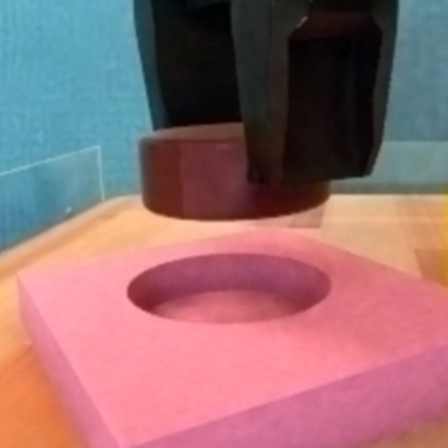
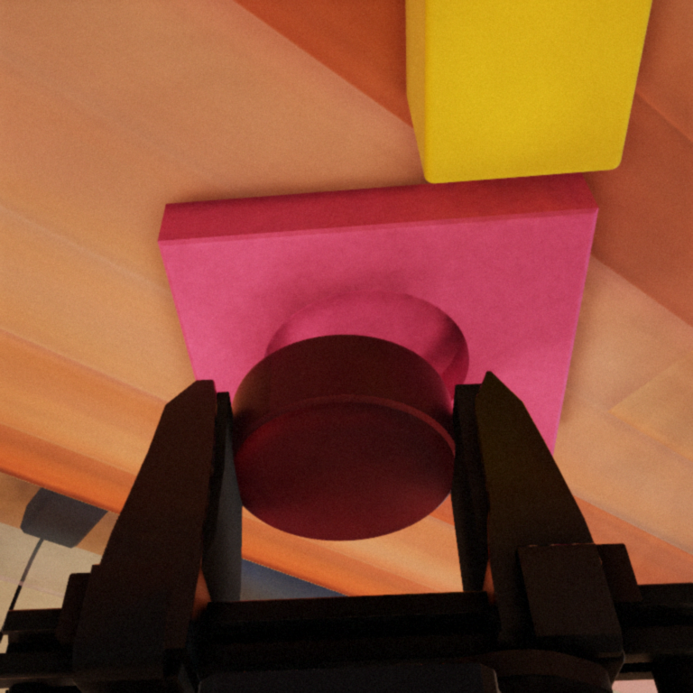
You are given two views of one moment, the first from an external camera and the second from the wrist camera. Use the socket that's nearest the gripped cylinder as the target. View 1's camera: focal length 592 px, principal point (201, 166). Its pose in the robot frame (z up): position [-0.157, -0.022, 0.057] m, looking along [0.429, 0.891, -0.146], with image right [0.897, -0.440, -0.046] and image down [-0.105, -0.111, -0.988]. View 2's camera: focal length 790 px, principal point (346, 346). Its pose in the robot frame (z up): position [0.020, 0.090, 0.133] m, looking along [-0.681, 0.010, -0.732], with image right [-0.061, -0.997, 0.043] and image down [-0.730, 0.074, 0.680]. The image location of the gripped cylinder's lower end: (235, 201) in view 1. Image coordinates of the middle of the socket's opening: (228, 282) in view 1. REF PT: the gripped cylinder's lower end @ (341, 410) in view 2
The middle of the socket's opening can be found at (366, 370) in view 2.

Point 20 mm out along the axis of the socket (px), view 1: (224, 192)
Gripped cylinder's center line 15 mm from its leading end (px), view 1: (232, 136)
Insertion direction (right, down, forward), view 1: [0.05, 0.99, 0.15]
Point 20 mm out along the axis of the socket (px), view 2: (372, 441)
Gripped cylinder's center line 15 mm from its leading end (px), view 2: (343, 471)
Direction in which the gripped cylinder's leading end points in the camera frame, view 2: [-0.03, -0.68, 0.73]
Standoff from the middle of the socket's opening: 16.3 mm
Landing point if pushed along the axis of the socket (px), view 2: (338, 352)
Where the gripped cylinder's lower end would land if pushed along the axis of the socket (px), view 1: (238, 271)
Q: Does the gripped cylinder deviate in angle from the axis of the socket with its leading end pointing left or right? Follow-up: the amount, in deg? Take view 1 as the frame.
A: Right, 1°
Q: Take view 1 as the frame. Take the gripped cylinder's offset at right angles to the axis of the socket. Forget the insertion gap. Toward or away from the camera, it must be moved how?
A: Toward the camera
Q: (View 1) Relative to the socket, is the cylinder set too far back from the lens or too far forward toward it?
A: Too far back from the lens, 7.6 mm.
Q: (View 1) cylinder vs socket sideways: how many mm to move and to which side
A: 2.4 mm, left
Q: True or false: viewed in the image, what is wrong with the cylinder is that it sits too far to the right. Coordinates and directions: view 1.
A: True
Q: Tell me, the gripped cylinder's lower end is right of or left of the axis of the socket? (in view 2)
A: Left
